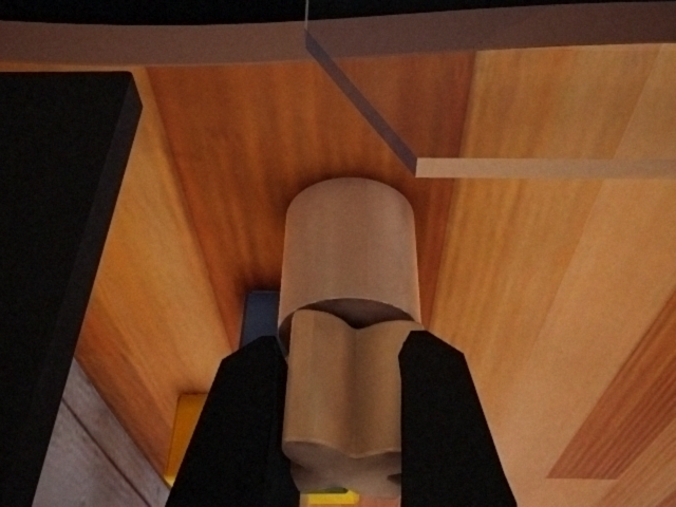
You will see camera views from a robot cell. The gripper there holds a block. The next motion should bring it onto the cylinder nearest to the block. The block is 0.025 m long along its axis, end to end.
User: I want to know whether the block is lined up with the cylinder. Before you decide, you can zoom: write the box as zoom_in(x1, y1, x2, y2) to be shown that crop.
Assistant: zoom_in(170, 167, 510, 507)
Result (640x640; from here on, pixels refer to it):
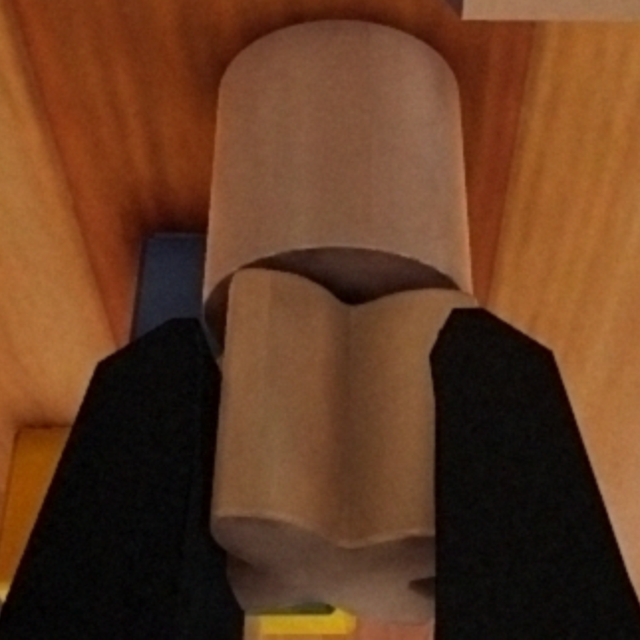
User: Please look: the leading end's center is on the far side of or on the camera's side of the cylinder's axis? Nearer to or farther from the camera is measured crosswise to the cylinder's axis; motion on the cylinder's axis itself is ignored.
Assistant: camera's side
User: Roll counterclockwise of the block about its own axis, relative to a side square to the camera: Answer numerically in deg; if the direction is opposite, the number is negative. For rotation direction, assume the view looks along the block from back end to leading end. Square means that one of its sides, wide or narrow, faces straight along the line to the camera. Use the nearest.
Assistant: -9.7
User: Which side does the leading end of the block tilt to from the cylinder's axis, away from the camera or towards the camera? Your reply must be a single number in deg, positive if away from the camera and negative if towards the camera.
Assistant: 1.2
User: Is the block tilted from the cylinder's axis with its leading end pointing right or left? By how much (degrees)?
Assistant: right, 0.7 deg
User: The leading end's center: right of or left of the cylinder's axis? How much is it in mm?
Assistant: 0.0 mm
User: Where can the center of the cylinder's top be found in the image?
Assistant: (337, 321)
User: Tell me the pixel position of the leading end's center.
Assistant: (336, 338)
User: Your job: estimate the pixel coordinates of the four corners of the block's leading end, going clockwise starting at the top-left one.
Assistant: (233, 261), (482, 290), (424, 404), (208, 380)
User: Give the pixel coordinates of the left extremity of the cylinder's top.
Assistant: (201, 319)
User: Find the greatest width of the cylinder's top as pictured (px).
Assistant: 271 px
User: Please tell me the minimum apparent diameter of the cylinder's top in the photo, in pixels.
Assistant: 134 px
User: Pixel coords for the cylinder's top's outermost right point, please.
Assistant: (474, 322)
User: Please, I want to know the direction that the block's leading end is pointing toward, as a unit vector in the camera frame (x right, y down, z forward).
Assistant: [0.03, -0.79, 0.61]
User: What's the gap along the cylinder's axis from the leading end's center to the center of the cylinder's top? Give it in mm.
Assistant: 2.5 mm
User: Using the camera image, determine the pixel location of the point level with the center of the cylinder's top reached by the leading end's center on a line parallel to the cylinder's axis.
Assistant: (337, 317)
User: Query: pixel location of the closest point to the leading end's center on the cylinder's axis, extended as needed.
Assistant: (337, 342)
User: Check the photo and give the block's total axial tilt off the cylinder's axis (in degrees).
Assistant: 1.4 deg
